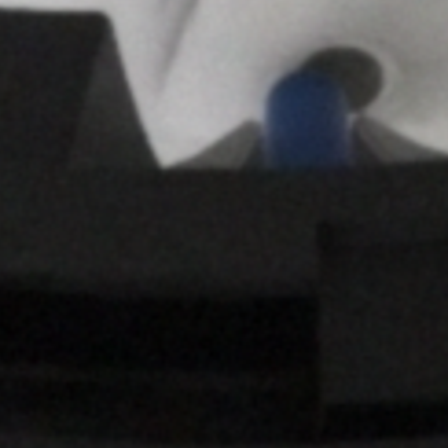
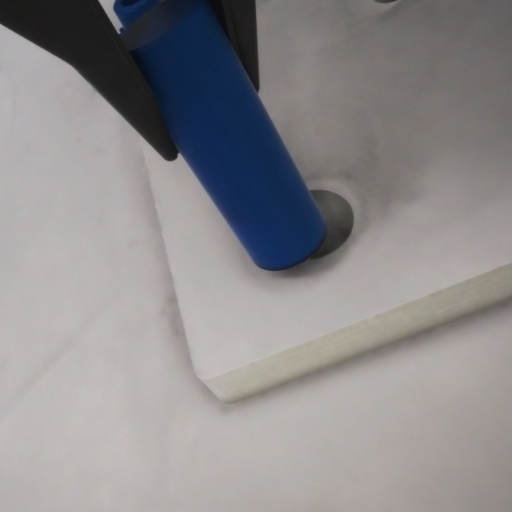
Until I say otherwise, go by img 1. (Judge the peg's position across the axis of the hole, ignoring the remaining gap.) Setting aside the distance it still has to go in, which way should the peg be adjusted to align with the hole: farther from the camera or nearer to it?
Nearer

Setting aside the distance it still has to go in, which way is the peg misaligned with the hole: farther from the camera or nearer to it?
Farther

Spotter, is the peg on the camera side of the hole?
No

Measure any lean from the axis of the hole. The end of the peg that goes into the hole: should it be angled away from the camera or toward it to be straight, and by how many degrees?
Toward the camera, 14°

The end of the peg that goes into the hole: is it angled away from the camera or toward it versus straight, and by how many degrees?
Away from the camera, 14°

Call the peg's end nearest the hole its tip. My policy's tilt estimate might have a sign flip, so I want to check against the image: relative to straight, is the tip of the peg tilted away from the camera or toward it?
The tip is tilted away from the camera.

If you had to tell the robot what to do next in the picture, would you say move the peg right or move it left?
I'd say move it right.
